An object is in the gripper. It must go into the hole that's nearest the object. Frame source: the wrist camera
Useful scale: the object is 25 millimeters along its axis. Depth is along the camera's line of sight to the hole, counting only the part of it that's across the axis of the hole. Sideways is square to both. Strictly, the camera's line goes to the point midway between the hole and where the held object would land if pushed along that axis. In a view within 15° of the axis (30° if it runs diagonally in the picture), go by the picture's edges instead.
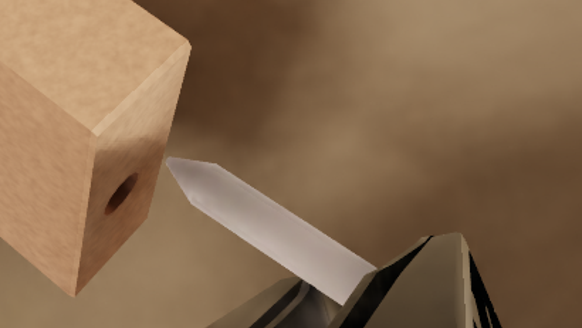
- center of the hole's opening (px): x=121, y=193
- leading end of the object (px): x=167, y=159
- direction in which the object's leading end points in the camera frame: [-0.81, -0.48, 0.34]
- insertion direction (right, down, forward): [-0.79, -0.55, 0.29]
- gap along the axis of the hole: 0.23 cm
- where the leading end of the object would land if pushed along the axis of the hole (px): x=148, y=145
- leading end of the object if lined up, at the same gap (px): x=139, y=208
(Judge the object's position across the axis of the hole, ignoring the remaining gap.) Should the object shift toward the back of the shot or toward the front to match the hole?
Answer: Toward the back
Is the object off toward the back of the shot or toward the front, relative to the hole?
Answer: Toward the front
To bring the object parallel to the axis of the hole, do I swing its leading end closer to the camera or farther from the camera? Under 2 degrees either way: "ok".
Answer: closer
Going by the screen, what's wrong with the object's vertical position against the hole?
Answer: It's high
